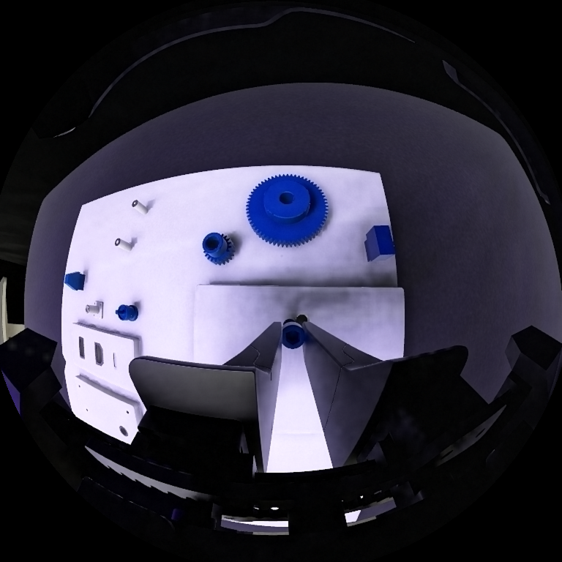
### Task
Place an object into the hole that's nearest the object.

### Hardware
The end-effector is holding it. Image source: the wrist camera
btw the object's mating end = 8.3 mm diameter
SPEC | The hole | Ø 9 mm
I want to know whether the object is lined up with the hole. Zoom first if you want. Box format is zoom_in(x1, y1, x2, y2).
zoom_in(240, 260, 340, 360)
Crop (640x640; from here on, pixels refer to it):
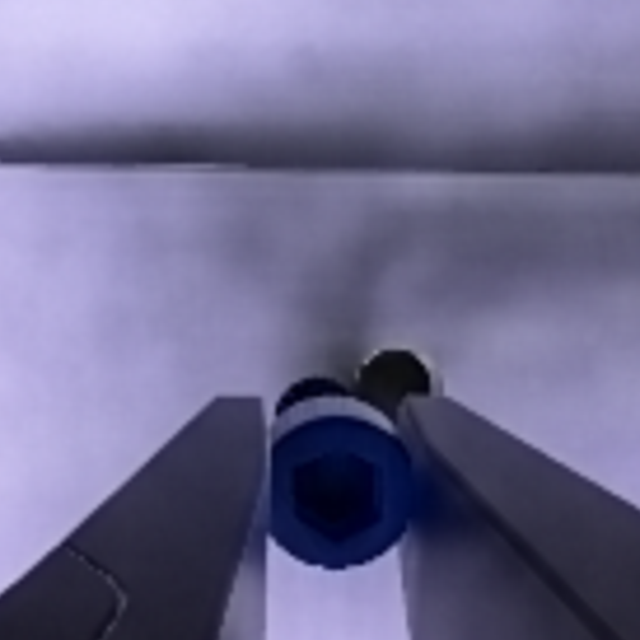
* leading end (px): [316, 416]
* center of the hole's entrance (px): [398, 392]
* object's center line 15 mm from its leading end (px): [325, 453]
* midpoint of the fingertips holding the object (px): [314, 455]
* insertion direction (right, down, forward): [0.04, 0.16, 0.99]
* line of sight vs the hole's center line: 4°
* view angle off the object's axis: 13°
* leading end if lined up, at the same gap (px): [399, 393]
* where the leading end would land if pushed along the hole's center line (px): [316, 415]

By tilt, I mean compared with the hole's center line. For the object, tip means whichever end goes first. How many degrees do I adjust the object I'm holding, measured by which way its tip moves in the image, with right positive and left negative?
3°

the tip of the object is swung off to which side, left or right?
left

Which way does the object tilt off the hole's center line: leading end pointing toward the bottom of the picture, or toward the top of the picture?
up

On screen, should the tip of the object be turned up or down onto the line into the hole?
down

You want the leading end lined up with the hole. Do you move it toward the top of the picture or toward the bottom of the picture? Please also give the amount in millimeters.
2.2 mm up

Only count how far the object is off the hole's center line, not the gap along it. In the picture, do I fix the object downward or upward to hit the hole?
Fix it upward in the picture.

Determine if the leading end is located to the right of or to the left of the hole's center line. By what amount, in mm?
8.3 mm left

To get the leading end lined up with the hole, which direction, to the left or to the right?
right
